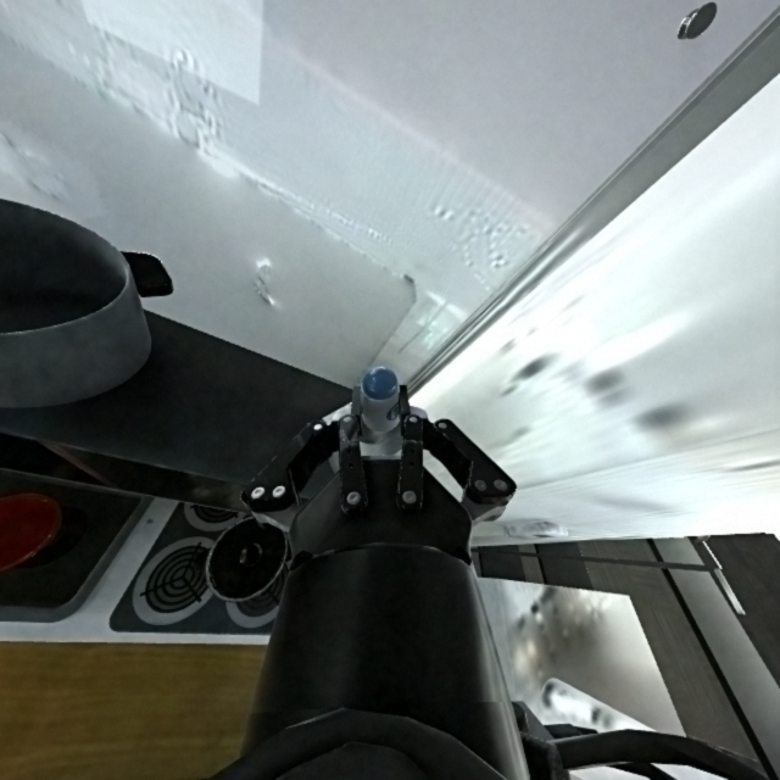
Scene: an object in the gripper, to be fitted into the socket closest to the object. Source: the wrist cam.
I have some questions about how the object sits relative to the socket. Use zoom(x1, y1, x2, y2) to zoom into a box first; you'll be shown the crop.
zoom(330, 320, 470, 460)
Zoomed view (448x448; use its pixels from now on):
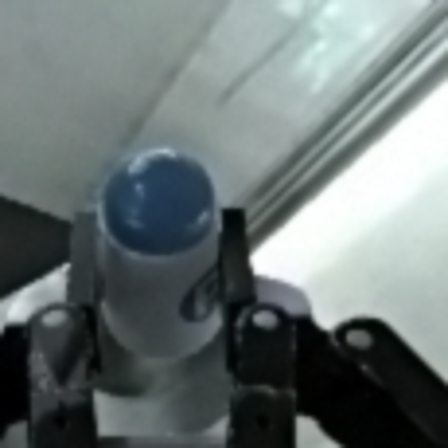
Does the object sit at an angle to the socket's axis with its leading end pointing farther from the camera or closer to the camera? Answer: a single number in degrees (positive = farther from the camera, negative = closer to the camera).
6
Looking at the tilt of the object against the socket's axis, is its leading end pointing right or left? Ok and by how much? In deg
right, 1°
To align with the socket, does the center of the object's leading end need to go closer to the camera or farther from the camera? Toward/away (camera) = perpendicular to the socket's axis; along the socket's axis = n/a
closer
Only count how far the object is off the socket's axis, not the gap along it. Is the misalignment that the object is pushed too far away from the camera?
Yes
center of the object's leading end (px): (164, 309)
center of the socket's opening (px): (130, 342)
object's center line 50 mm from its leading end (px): (159, 197)
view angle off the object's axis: 32°
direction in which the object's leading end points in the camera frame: [0.00, 0.62, 0.79]
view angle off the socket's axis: 35°
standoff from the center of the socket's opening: 6.3 mm
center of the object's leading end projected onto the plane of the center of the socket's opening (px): (164, 322)
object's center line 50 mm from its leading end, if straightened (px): (162, 182)
